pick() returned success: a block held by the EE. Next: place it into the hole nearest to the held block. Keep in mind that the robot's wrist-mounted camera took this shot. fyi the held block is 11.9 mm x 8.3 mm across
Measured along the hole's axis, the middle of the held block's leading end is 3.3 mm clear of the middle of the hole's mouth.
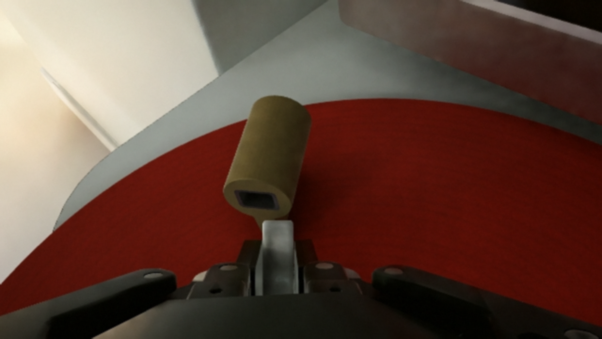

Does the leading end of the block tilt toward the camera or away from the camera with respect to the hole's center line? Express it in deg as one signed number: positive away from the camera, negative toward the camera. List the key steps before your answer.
Leading end at (277, 223)
20 mm back along its center line: (277, 272)
If it were straight, that would be at (266, 269)
The difference has a component of 1.6 px away from the camera
At about 1.06 px/mm, that's 1.6 / 1.06 = 1.5 mm
Its rear end leans asin(1.5 / 20) = 4° that way, so its leading end points toward the camera
=> -4
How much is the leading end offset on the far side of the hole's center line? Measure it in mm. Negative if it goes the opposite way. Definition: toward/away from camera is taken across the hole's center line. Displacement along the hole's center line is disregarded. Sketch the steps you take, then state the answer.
Leading end at (277, 223), hole at (257, 200)
Gap along the axis ≈ 3.3 mm
Pushed straight in, it lands at (279, 216)
Its miss has a component of 9.5 px away from the camera
Scale that way ≈ 1.27 px/mm
Offset = 9.5 / 1.27 = 7.5 mm
=> 7.5
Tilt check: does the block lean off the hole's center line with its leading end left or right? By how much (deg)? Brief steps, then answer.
Leading end at (277, 223)
20 mm back along its center line: (277, 272)
If it were straight, that would be at (266, 269)
The difference has a component of 12.4 px right
At about 2.67 px/mm, that's 12.4 / 2.67 = 4.6 mm
Its rear end leans asin(4.6 / 20) = 13° that way, so its leading end points left
=> 13° left
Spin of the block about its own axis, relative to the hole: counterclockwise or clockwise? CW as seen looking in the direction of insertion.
clockwise
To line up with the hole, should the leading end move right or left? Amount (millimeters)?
10.1 mm left
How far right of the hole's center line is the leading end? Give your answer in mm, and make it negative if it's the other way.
10.1
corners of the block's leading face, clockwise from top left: (262, 219), (293, 219), (292, 227), (262, 227)
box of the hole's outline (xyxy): [237, 191, 276, 208]
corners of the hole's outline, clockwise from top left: (237, 191), (271, 194), (276, 208), (243, 205)
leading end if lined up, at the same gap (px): (255, 207)
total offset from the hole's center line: 12.6 mm
